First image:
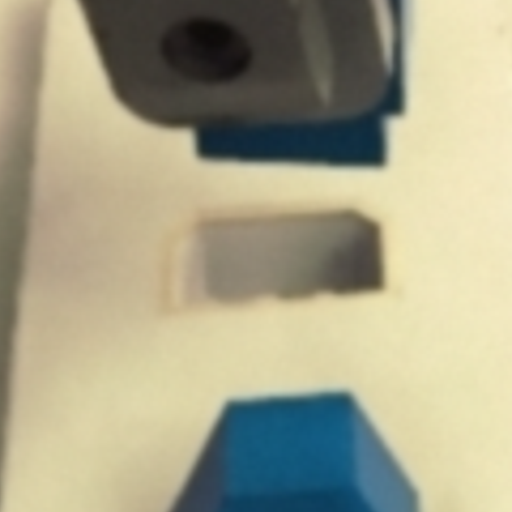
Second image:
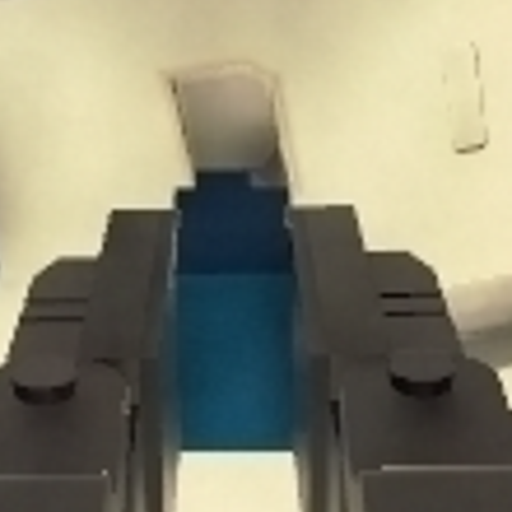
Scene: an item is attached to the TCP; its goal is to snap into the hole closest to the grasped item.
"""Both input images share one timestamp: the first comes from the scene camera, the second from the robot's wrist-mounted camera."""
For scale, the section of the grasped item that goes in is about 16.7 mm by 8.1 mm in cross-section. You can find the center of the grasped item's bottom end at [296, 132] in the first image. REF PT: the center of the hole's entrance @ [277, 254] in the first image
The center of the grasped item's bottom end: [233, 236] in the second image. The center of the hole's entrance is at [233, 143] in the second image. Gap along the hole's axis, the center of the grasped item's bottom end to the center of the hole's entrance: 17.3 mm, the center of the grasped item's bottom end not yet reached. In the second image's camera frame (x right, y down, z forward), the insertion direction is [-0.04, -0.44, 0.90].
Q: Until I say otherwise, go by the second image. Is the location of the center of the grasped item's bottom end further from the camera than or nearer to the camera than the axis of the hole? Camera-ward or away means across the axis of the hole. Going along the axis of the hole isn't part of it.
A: Further
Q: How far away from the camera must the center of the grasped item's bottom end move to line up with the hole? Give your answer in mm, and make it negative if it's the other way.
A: -2.3
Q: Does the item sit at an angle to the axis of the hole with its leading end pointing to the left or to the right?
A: Right
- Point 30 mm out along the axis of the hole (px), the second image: [258, 276]
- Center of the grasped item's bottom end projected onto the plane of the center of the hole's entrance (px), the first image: [302, 267]
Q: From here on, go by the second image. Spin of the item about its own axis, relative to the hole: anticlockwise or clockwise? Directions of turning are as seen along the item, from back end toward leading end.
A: Clockwise
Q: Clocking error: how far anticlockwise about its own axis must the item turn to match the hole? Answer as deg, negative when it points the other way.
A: 10
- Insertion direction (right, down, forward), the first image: [-0.02, 0.78, 0.63]
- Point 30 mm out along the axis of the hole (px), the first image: [264, 7]
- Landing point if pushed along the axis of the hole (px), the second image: [221, 163]
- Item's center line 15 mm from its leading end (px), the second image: [235, 308]
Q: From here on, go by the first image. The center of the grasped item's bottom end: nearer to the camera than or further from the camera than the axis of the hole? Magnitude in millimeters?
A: 1.9 mm nearer
